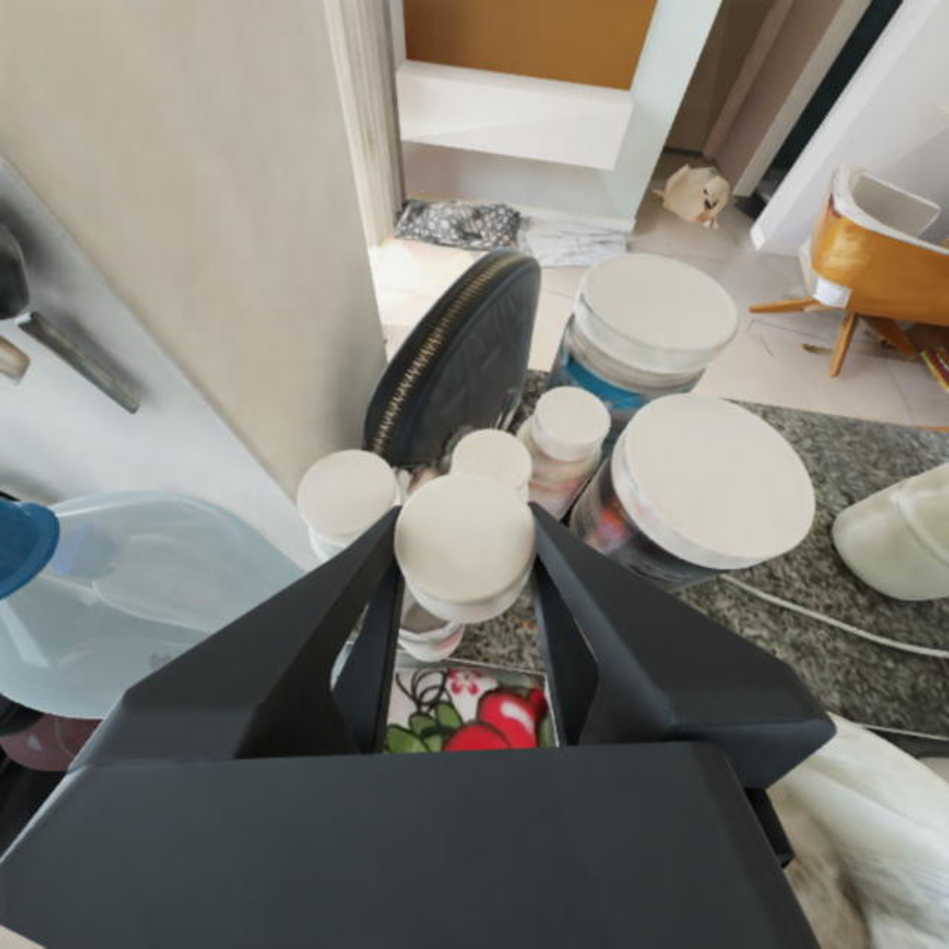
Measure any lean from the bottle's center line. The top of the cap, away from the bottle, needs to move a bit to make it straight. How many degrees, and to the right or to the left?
4° to the right
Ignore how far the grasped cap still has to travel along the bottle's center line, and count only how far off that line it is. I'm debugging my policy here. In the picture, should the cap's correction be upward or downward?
Downward
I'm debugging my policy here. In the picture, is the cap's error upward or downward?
Upward
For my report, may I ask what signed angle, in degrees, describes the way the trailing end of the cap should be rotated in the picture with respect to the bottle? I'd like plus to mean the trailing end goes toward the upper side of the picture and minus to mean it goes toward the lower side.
-4°
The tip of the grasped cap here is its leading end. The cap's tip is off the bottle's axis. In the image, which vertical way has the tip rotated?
Down
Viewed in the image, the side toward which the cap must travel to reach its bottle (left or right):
Left
